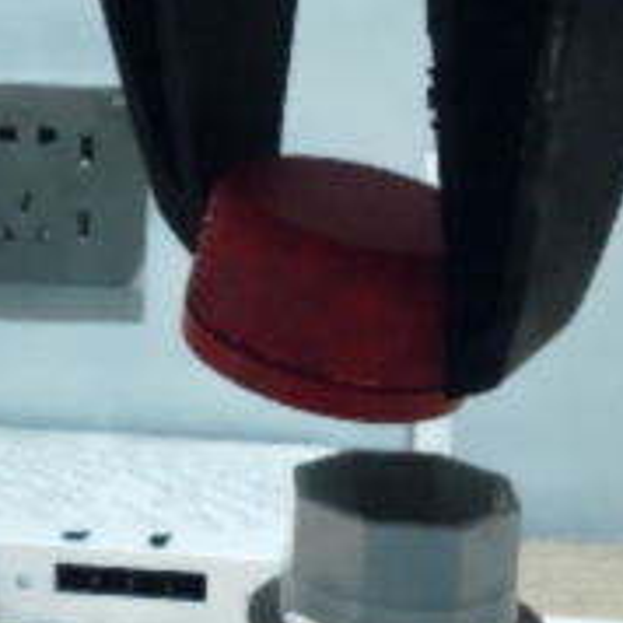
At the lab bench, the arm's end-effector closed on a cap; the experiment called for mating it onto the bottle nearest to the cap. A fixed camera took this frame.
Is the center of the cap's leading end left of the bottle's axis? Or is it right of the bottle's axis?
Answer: Left

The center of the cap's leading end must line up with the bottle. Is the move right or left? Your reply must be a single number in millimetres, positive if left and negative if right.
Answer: -9.3

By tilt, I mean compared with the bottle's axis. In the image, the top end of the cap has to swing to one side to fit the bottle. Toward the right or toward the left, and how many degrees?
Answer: Toward the left, 10°

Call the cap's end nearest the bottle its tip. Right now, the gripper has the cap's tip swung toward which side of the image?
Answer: Left

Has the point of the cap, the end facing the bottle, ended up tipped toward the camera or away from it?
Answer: Away from it

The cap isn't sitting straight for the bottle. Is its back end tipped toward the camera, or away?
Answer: Toward

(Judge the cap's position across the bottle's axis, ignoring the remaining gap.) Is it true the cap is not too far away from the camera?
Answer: Yes
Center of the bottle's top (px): (404, 485)
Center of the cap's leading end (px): (324, 351)
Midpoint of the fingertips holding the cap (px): (355, 301)
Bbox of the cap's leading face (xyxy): [180, 288, 470, 424]
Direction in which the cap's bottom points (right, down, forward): [-0.17, 0.92, 0.35]
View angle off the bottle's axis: 70°
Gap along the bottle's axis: 16.6 mm
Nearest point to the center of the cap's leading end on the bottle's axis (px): (414, 339)
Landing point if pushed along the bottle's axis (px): (315, 502)
